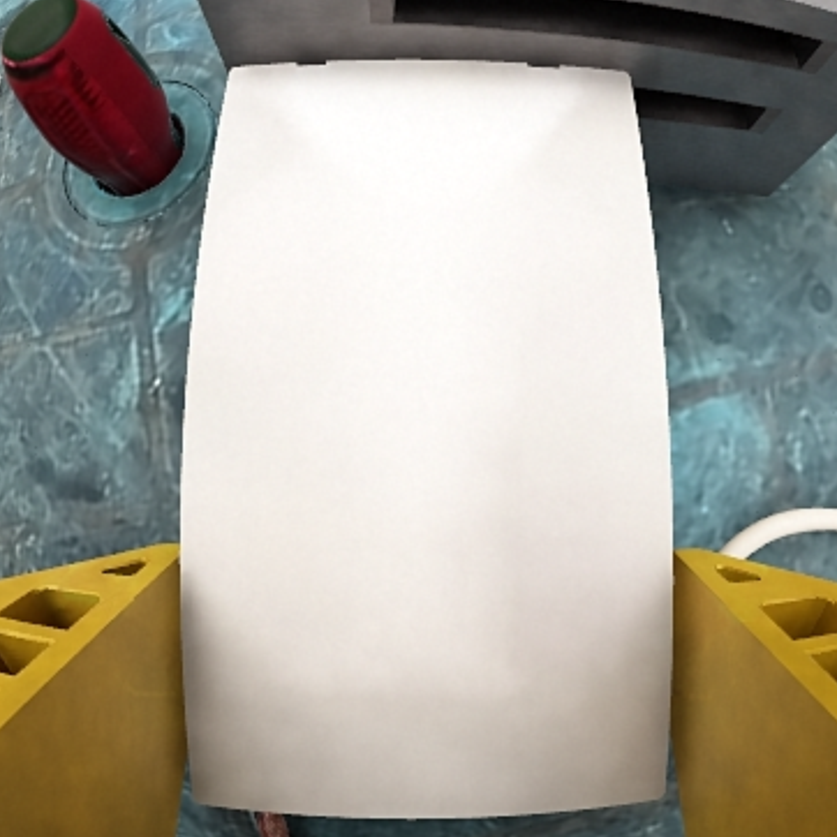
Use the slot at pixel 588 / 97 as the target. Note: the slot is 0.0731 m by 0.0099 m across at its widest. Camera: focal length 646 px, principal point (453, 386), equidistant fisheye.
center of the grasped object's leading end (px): (428, 70)
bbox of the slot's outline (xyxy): [395, 72, 766, 127]
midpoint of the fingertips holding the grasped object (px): (427, 579)
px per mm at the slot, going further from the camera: 3.0
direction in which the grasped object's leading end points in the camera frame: [-0.01, -0.98, 0.20]
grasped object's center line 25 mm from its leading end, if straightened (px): (425, 190)
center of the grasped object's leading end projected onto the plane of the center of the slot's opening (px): (428, 70)
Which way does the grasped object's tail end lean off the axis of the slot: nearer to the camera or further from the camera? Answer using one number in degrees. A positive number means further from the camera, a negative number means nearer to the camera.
-1
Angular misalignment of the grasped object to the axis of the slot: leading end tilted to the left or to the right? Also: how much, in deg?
1° left
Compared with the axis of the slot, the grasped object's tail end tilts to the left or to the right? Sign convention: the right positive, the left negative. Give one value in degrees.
1
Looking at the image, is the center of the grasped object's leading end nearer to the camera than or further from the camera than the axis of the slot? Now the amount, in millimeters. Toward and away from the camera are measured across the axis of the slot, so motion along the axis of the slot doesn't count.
10.2 mm nearer
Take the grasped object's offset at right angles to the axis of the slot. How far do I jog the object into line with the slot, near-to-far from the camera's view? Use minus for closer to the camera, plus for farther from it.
+10.2 mm
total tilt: 2°
